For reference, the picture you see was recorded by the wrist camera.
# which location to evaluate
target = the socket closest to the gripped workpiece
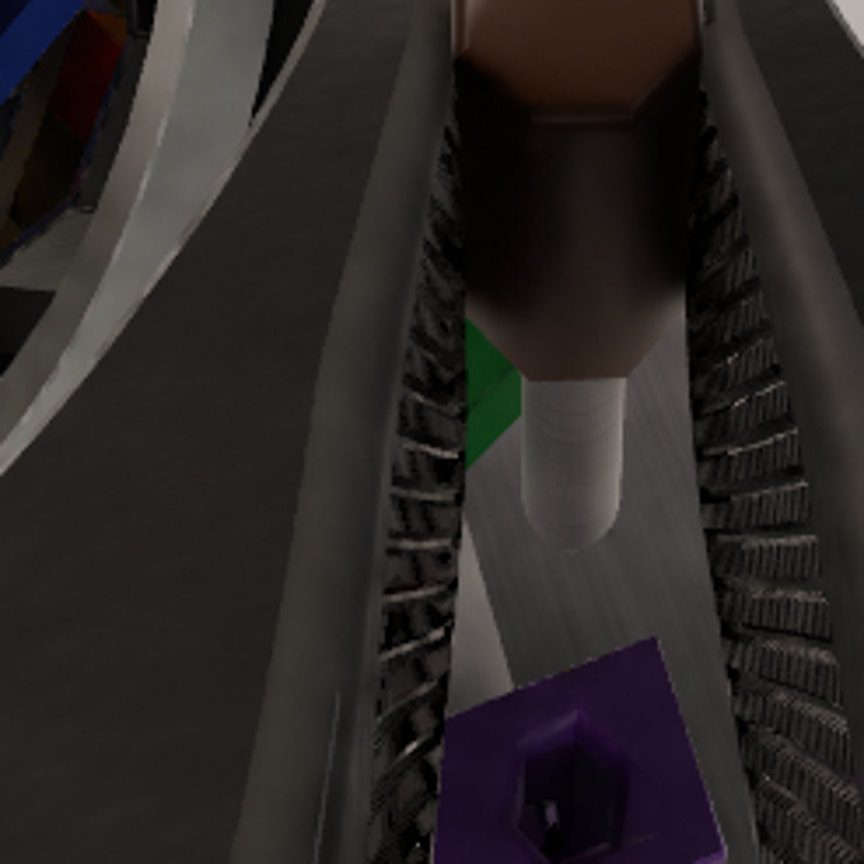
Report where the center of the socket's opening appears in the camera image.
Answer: x=563, y=791

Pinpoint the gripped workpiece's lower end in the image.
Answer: x=570, y=535

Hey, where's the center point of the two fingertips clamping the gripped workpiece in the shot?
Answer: x=573, y=123

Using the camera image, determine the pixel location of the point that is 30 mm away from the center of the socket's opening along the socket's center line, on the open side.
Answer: x=567, y=581

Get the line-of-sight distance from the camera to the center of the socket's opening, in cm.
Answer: 19.1 cm

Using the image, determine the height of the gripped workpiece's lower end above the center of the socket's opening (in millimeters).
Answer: 29.5 mm

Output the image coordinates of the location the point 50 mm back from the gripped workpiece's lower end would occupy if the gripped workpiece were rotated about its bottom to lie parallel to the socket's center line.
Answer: x=579, y=51

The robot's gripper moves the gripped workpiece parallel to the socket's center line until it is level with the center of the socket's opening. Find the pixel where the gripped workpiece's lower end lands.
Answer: x=566, y=742

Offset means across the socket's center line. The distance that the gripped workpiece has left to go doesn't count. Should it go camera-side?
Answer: Yes.

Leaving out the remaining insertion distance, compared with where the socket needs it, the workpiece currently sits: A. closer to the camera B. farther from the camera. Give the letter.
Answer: B

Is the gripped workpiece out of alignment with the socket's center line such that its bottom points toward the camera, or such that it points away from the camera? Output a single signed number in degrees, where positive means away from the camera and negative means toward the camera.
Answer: 4

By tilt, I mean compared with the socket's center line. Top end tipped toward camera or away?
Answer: toward
